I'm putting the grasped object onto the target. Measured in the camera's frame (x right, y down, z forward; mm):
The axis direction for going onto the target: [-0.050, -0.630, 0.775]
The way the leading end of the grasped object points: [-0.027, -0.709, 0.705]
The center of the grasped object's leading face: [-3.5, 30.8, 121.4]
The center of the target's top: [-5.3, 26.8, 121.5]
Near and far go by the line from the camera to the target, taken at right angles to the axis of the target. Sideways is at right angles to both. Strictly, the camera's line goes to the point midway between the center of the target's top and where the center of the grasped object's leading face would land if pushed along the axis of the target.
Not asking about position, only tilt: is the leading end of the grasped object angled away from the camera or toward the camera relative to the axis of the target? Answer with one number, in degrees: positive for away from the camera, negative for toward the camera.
-6
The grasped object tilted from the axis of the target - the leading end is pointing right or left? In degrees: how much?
1° right
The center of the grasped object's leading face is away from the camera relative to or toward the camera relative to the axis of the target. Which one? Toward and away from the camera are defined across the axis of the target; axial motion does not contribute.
Away
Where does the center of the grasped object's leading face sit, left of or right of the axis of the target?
Right
